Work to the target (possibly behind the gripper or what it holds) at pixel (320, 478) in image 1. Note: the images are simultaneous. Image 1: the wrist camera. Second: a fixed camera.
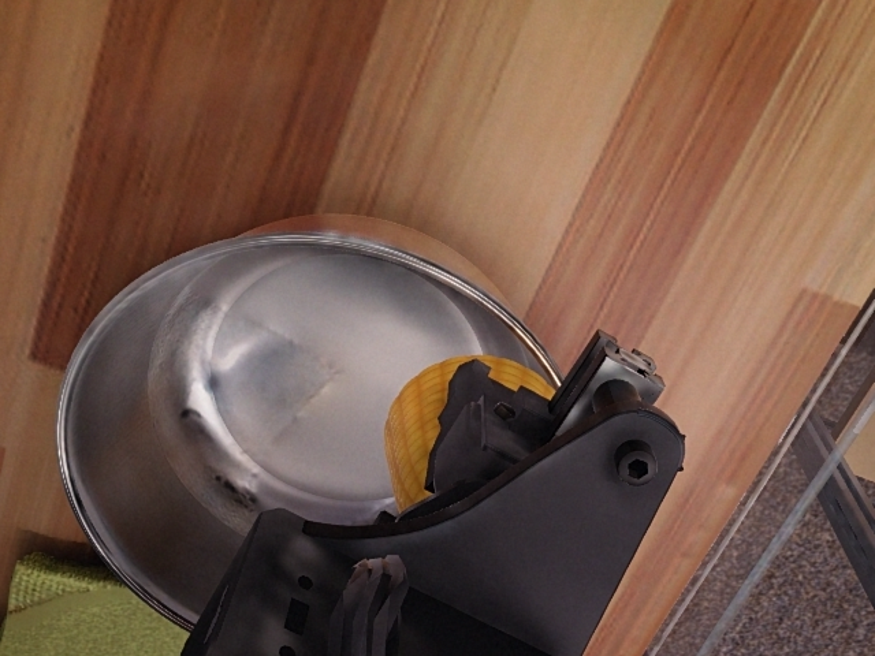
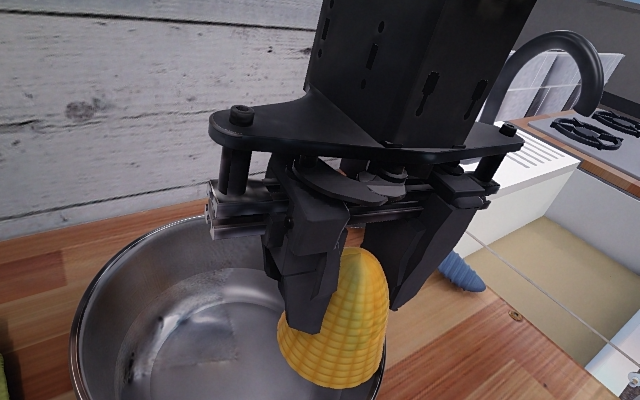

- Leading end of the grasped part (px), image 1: (477,442)
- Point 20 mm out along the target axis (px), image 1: (304,531)
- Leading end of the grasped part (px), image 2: (330,336)
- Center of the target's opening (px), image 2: (241,305)
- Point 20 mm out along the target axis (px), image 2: (244,270)
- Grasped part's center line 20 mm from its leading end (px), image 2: (343,300)
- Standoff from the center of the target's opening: 2 mm
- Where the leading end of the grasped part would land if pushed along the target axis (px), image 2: (329,339)
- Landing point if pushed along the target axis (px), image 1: (478,438)

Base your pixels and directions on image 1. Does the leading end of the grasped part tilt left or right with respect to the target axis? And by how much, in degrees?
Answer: 1° right

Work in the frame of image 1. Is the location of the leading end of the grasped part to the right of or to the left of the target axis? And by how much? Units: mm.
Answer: 33 mm right

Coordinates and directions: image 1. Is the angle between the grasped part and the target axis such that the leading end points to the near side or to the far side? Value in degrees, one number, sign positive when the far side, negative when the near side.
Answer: 5

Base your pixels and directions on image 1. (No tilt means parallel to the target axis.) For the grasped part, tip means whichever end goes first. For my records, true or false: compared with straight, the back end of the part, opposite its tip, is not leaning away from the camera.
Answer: True

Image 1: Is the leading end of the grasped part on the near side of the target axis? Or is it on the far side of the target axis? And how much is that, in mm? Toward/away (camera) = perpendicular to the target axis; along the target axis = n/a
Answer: 17 mm to the near side

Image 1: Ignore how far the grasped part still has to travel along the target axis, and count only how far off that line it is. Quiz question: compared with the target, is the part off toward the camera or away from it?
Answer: Toward it

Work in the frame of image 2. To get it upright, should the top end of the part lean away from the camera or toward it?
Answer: toward

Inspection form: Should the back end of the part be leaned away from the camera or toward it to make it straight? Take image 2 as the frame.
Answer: The back end should be leaned 4° toward the camera.
